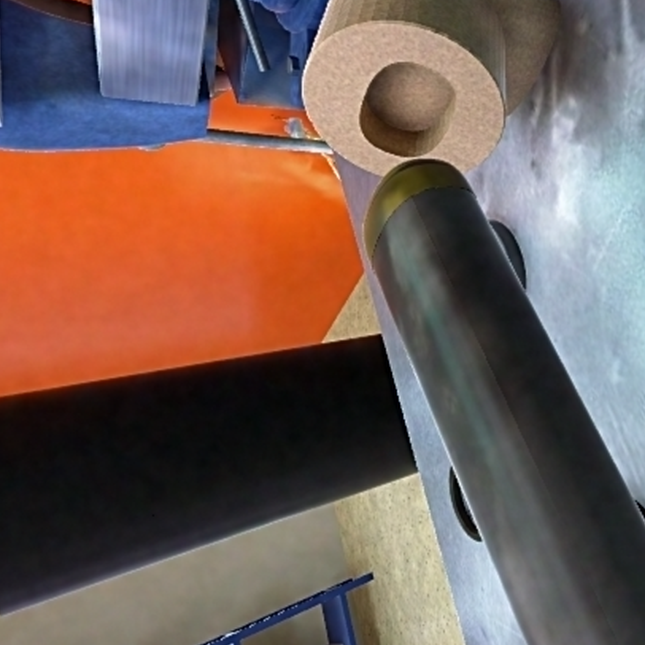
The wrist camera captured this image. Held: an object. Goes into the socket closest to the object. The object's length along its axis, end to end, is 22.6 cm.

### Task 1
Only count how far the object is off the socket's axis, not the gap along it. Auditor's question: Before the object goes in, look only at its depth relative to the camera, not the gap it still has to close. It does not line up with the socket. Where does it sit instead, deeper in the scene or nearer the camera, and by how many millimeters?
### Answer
Nearer the camera, 4.9 mm
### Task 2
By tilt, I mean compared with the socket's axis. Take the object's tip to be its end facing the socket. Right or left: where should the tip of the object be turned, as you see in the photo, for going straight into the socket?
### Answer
right
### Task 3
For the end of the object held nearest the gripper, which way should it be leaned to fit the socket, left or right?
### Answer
left
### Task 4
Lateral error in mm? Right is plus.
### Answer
3.2 mm
